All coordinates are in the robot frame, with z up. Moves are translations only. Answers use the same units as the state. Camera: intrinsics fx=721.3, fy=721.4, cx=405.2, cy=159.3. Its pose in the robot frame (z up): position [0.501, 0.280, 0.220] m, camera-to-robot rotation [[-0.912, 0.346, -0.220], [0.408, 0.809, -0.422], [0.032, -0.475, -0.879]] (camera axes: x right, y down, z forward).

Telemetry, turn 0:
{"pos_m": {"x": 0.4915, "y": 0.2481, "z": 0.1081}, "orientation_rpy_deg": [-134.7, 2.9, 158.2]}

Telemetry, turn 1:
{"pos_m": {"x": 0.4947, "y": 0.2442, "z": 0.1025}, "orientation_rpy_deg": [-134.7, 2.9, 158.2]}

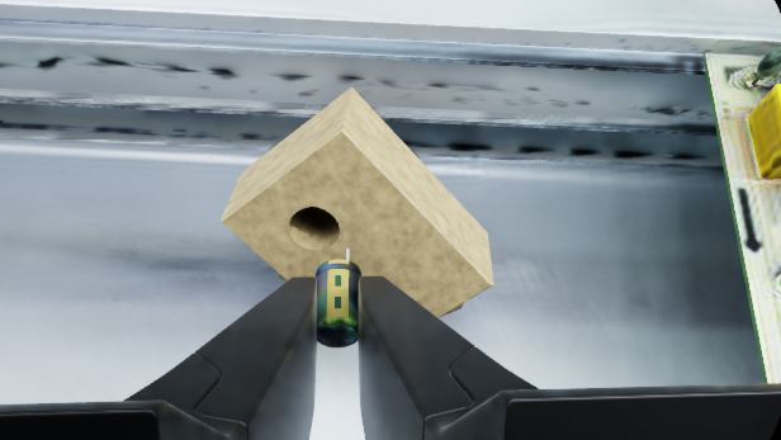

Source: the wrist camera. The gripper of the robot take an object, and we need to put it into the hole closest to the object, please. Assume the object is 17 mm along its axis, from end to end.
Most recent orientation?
[-134.7, 2.9, 158.2]
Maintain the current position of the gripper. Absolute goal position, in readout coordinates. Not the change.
{"x": 0.4947, "y": 0.2442, "z": 0.1025}
